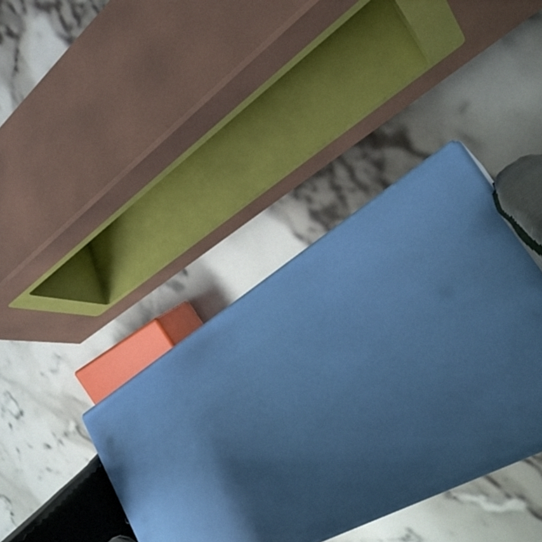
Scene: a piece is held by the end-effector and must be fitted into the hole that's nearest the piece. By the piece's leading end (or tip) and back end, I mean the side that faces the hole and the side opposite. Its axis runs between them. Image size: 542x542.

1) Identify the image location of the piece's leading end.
(256, 303)
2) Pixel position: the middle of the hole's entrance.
(208, 190)
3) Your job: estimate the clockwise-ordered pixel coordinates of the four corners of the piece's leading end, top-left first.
(78, 416), (455, 134), (480, 161), (145, 397)
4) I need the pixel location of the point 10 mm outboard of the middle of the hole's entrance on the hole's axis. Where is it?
(233, 253)
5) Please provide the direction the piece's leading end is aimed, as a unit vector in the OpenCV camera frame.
[-0.47, -0.86, 0.20]
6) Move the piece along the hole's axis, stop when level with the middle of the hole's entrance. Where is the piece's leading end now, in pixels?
(213, 196)
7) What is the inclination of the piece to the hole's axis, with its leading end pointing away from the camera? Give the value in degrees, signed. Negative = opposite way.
-7
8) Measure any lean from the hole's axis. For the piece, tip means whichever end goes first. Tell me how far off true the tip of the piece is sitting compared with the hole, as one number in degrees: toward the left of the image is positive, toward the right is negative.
7°
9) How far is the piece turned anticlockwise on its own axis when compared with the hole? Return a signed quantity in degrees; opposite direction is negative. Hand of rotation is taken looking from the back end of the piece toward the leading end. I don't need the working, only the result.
1
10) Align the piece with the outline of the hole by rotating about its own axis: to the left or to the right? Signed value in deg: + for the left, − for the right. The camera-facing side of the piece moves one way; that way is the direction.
-1
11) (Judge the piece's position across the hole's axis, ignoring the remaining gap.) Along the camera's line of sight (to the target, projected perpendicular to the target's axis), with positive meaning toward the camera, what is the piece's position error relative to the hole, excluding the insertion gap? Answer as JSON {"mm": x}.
{"mm": -2.0}
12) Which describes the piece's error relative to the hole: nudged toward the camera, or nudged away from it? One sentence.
It's nudged away from the camera.
